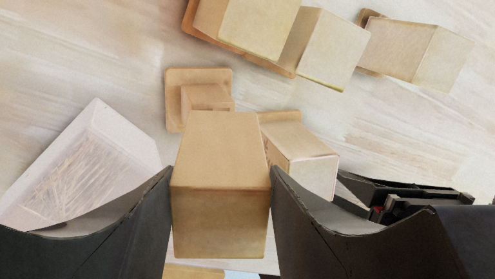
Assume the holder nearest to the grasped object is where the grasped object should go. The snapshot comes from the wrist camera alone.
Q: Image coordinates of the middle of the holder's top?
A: x=213, y=123

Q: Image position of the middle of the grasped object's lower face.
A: x=222, y=141

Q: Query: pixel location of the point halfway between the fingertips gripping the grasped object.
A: x=222, y=162

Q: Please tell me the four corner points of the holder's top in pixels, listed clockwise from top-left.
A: x=191, y=103, x=236, y=101, x=234, y=141, x=191, y=144

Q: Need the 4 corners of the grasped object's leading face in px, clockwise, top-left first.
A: x=188, y=109, x=257, y=111, x=252, y=169, x=190, y=168

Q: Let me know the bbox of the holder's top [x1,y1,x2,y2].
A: [191, 101, 236, 144]

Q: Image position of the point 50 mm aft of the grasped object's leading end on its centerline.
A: x=221, y=187

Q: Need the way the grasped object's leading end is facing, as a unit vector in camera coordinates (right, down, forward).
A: [-0.06, -0.47, 0.88]

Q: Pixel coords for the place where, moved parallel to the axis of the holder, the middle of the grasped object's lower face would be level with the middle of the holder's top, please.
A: x=213, y=126

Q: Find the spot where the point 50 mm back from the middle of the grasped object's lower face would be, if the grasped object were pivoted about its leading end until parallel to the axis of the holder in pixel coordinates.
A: x=246, y=180

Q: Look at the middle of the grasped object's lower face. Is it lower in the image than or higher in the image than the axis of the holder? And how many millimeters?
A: lower, 2.7 mm

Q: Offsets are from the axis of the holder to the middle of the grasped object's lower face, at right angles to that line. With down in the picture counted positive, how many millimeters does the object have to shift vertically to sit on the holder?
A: -2.7 mm

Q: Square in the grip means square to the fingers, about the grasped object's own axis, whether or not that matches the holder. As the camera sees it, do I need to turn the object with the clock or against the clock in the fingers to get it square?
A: against

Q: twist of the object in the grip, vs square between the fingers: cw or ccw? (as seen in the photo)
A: cw

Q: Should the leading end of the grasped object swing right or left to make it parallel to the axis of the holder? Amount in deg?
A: left, 15 degrees

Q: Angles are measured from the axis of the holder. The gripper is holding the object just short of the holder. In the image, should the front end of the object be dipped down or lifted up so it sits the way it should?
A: down

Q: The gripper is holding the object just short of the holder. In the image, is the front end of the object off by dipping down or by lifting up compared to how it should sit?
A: up

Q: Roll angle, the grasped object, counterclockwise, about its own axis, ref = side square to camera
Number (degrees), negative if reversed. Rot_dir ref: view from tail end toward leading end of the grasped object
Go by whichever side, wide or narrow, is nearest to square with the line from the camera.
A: 0
